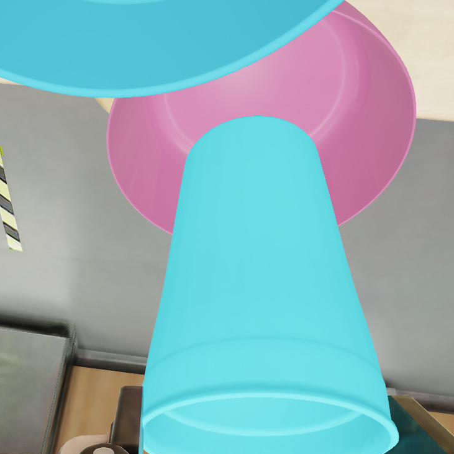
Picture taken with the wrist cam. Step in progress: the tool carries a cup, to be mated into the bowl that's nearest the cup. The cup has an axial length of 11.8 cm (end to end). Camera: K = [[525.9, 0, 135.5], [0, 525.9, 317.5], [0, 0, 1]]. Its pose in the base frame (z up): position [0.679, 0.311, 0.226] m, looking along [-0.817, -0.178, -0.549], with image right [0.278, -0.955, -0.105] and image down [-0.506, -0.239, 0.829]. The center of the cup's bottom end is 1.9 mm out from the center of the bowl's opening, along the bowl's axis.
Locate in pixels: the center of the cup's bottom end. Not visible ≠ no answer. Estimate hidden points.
[249, 167]

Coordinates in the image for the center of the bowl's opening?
[252, 153]

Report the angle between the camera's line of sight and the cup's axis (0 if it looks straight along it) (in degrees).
43

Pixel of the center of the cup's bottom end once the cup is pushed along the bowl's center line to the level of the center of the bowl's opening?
[249, 164]

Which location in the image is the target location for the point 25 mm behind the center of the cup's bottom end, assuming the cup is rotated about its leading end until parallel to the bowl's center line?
[250, 210]

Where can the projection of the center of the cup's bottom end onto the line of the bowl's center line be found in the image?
[252, 156]

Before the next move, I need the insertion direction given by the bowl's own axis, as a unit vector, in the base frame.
[0.00, 0.00, -1.00]

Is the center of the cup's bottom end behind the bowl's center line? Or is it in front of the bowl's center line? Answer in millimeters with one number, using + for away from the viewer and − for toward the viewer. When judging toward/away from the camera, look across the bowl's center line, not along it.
5

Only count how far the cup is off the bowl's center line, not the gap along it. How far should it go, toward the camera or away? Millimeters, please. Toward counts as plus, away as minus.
+5 mm

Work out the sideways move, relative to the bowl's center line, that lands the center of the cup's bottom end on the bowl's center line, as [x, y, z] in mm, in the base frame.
[5.1, 1.5, 0.0]

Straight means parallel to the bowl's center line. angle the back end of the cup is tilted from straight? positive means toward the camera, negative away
-2°

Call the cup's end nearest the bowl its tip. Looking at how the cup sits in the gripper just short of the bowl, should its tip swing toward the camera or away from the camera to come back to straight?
Its tip should swing 2° away from the camera.

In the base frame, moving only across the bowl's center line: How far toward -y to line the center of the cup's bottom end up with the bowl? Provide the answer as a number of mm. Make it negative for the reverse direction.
-2

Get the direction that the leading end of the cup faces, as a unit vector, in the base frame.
[0.03, 0.02, -1.00]

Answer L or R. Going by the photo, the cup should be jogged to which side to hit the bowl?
R

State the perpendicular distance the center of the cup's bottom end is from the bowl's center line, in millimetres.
5
